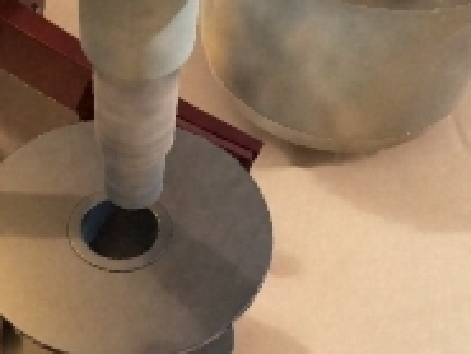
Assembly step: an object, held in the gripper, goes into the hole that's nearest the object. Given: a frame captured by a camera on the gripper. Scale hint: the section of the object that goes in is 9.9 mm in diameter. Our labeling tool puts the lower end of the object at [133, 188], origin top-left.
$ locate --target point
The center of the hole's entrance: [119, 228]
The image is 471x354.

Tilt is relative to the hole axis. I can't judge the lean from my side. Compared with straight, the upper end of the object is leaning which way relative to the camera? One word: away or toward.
toward

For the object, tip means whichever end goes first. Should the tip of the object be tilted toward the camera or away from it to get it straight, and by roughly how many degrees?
Toward the camera, 4°

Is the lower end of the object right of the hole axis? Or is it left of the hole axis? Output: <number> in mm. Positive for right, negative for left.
2

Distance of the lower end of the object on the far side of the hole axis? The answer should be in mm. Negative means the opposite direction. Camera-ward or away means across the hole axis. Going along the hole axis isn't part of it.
3
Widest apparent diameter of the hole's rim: 77 px
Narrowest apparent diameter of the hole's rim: 61 px
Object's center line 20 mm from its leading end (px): [134, 132]
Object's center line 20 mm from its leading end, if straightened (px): [135, 125]
